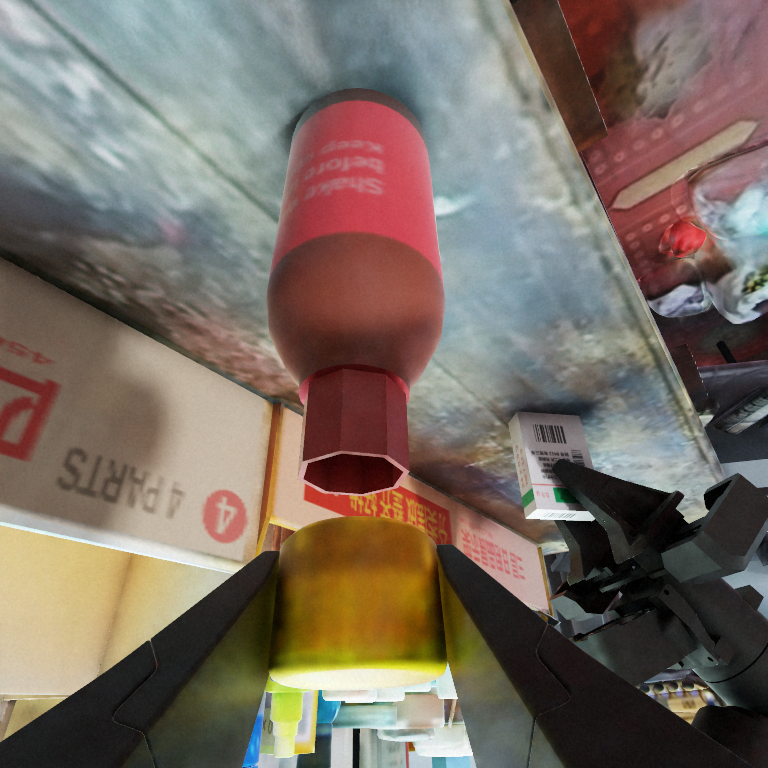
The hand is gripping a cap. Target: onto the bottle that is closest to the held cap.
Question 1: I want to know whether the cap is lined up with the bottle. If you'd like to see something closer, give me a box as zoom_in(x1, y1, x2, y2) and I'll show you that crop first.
zoom_in(180, 308, 640, 768)
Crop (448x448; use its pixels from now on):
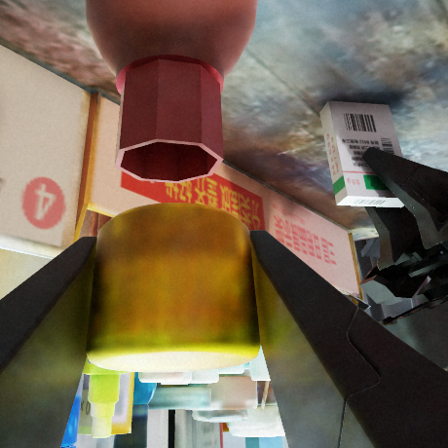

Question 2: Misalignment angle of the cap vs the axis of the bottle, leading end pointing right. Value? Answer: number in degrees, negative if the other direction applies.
-0.5

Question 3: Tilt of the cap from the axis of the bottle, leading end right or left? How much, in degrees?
left, 0.5 degrees

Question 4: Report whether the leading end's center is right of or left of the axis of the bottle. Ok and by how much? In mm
right, 1.7 mm

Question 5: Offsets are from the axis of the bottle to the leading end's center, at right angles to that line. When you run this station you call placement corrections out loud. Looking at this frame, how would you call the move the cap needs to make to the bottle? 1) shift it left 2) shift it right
1

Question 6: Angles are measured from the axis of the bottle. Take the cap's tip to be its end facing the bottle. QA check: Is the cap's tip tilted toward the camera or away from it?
The tip is tilted 4.0° away from the camera.

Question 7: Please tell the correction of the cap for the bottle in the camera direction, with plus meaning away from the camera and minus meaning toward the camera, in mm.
+5.7 mm

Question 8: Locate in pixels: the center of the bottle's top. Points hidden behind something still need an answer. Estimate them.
(168, 163)

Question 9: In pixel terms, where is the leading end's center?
(174, 228)

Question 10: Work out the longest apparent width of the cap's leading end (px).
145 px

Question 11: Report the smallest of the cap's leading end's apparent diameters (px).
52 px

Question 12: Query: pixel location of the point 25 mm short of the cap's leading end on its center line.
(173, 354)

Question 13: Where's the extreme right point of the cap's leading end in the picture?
(246, 228)

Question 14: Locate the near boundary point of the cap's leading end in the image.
(175, 199)

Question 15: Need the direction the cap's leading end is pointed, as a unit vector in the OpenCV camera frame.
[-0.03, -0.79, 0.61]

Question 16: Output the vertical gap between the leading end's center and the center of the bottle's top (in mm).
18.4 mm

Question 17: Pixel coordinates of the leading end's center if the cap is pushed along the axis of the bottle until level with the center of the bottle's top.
(175, 154)

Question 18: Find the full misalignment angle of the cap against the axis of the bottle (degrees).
4.0 degrees
